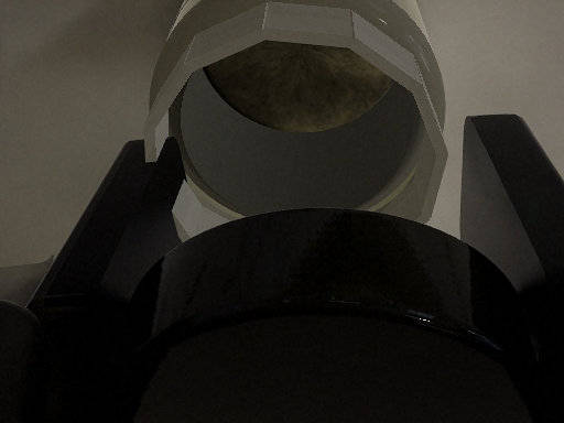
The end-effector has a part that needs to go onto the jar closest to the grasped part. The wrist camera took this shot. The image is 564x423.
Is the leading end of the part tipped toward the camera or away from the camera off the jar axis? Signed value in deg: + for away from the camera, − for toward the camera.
-6
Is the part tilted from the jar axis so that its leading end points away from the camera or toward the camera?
Toward
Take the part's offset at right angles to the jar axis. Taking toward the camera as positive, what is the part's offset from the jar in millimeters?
-11.1 mm
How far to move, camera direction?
11.1 mm toward the camera.
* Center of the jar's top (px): [292, 174]
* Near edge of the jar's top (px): [293, 27]
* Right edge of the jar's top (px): [445, 177]
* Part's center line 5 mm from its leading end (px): [322, 388]
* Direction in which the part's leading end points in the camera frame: [0.05, -0.68, 0.73]
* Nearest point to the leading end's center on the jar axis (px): [286, 276]
